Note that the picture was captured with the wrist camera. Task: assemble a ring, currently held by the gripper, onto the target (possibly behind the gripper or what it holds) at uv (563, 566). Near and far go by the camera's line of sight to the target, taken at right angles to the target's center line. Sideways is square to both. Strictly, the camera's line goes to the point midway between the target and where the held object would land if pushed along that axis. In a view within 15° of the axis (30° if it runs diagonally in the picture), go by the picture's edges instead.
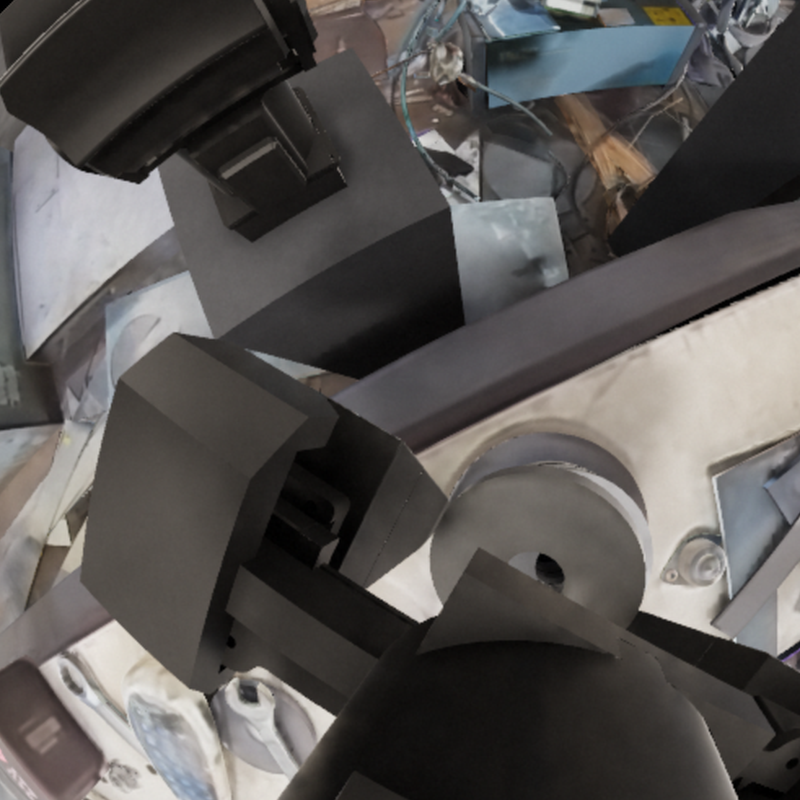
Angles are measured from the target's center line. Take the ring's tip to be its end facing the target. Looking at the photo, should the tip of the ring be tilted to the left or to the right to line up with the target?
To the left.

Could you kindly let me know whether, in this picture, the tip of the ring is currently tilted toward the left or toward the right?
The tip is tilted toward the right.

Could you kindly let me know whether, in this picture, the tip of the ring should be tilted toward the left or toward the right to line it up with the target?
The tip should be tilted toward the left.

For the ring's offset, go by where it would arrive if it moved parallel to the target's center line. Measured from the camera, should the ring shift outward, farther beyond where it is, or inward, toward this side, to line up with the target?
Outward

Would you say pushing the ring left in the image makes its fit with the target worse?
Yes

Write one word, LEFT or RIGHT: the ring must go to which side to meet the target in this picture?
RIGHT

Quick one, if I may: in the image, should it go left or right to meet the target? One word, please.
right

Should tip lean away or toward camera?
away

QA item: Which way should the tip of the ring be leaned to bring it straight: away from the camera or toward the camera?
The tip should be leaned 3° away from the camera.

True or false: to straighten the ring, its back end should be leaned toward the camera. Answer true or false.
true
